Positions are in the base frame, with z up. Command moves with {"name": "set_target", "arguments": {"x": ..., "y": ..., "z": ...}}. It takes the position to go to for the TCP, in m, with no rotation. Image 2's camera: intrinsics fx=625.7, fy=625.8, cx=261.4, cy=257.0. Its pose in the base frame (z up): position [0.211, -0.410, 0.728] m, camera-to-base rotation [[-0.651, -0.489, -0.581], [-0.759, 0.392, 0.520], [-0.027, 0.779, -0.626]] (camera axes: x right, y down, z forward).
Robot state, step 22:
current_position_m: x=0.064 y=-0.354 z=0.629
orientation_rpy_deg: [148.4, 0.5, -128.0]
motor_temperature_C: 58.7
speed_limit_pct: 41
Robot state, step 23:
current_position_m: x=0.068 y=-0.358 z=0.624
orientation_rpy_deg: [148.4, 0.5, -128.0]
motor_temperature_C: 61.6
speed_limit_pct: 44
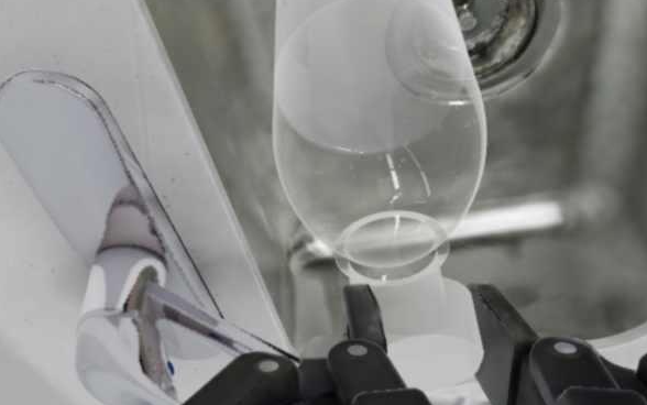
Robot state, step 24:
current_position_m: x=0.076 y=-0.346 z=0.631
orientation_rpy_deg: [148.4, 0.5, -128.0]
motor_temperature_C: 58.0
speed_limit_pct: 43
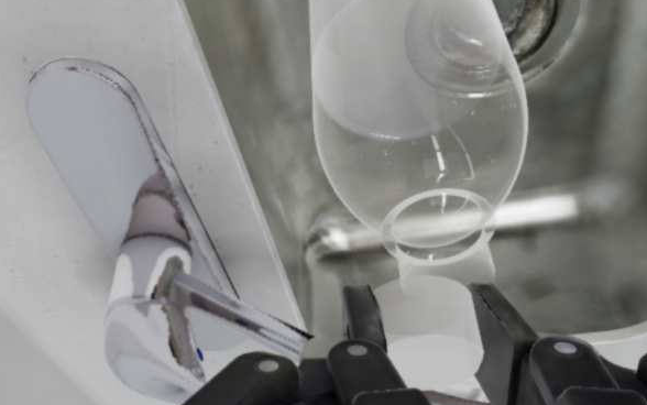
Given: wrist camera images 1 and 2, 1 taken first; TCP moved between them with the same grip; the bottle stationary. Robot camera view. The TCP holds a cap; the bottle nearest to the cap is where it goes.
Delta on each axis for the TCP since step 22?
x=0.012 y=0.008 z=0.002

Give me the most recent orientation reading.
[148.4, 0.5, -128.0]
